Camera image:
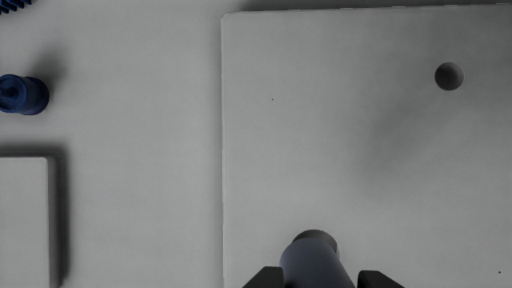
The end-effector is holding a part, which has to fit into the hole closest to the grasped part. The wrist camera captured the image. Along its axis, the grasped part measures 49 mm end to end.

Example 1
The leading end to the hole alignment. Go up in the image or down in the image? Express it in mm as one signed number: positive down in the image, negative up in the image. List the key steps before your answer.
Leading end at (308, 267), hole at (314, 254)
Gap along the axis ≈ 34.0 mm
Pushed straight in, it lands at (307, 240)
Its miss has a component of 14.2 px up in the image
Scale that way ≈ 2.98 px/mm
Offset = 14.2 / 2.98 = 4.8 mm
=> +4.8
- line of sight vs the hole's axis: 14°
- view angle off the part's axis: 14°
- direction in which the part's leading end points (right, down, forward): [0.02, 0.00, 1.00]
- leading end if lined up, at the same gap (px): (318, 285)
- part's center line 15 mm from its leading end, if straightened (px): (310, 283)
